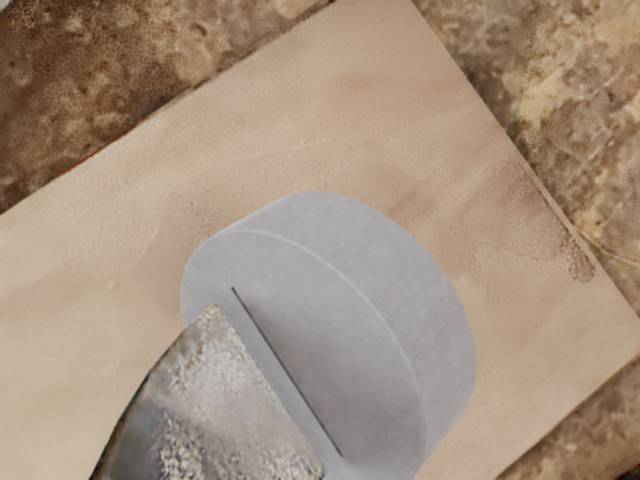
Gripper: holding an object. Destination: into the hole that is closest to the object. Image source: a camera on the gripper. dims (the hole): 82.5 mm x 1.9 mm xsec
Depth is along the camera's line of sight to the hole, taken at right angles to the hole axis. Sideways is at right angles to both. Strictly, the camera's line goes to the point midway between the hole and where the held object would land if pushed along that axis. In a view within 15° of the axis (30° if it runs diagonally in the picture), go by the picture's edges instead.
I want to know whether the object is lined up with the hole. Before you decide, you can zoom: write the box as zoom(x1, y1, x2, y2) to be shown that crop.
zoom(160, 200, 440, 480)
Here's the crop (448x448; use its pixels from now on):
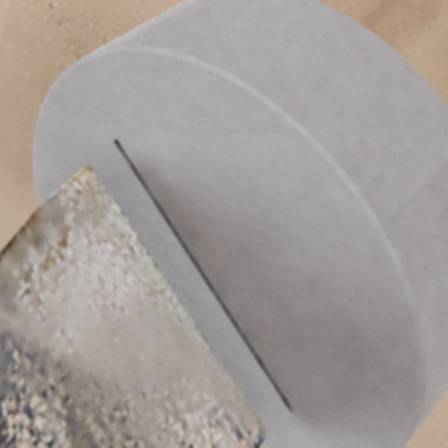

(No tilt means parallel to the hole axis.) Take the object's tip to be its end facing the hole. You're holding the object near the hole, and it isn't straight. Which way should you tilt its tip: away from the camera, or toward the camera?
toward

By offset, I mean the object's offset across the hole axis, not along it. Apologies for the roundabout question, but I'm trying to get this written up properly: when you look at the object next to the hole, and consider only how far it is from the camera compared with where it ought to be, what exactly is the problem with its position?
It's too far from the camera

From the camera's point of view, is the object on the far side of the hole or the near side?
The far side

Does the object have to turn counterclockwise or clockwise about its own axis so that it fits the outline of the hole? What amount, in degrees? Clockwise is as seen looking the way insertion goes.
0 degrees

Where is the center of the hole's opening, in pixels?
(203, 276)

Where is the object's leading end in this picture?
(178, 300)

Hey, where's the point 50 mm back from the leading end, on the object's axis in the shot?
(61, 421)

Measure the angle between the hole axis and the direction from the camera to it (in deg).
56 degrees

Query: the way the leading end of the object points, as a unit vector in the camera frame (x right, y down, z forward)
[0.42, -0.30, 0.85]

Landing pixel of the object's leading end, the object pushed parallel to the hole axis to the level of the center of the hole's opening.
(200, 281)

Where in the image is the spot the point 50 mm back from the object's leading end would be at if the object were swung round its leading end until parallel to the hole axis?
(27, 430)
